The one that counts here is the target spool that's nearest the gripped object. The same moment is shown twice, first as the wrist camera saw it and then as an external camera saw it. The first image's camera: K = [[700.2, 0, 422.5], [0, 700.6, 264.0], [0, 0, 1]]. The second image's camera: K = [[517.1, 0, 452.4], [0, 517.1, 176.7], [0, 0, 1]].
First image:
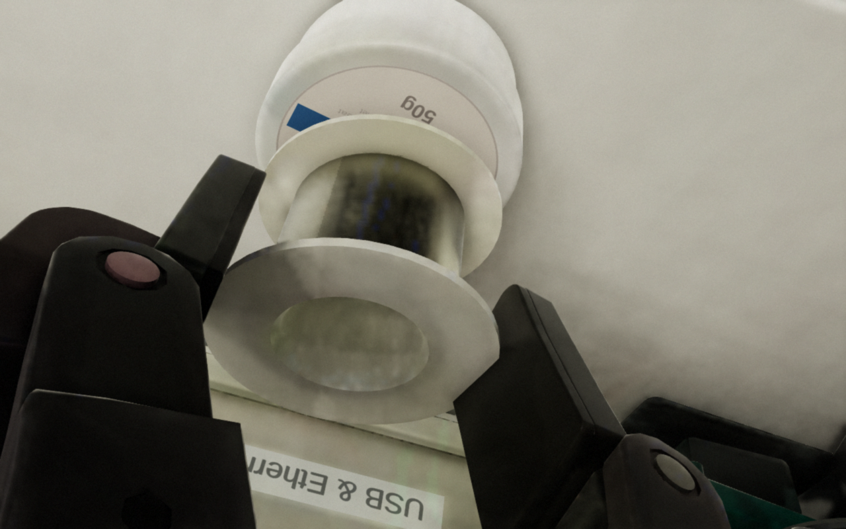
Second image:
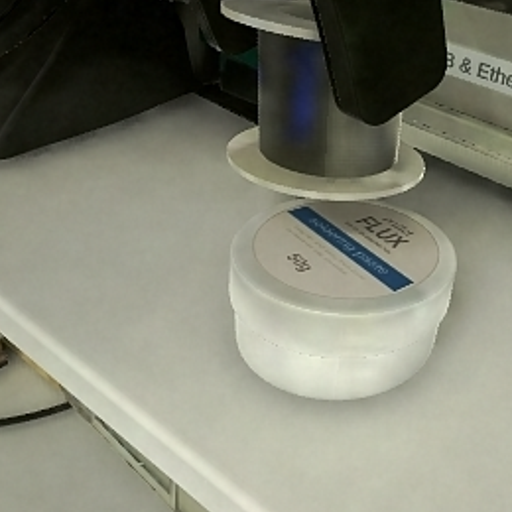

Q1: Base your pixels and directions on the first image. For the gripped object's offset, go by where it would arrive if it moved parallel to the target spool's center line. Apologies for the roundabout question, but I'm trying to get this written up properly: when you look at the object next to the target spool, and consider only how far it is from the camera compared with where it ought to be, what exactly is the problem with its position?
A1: It's too close to the camera

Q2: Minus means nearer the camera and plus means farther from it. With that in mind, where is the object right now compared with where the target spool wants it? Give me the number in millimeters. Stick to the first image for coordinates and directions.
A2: -10.0 mm

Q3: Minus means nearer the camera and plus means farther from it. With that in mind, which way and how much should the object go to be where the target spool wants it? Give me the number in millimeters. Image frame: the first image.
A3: +10.0 mm

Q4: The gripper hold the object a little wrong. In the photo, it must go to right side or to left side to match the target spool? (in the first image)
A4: Left side
